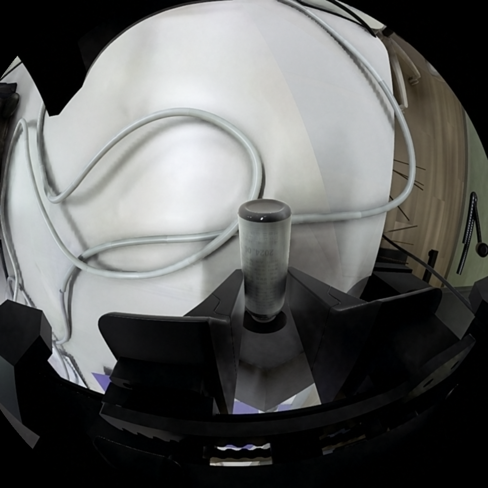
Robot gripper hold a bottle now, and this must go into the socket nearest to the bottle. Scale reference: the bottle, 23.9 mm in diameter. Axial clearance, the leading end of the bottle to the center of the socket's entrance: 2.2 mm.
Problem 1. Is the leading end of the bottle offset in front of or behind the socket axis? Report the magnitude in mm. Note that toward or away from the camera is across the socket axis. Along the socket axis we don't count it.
3.3 mm behind

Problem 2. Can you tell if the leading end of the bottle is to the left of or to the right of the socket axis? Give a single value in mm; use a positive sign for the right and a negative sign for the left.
-0.1

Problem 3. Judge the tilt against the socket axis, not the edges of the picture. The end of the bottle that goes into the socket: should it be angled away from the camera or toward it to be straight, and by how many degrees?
Toward the camera, 15.2°
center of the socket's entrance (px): (263, 318)
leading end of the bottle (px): (263, 312)
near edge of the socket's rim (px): (263, 333)
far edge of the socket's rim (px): (264, 306)
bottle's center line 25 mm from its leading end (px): (264, 283)
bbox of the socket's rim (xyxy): [240, 306, 287, 333]
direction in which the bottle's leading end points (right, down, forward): [0.05, 0.86, 0.51]
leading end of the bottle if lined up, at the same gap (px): (263, 315)
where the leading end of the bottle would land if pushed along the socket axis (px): (263, 315)
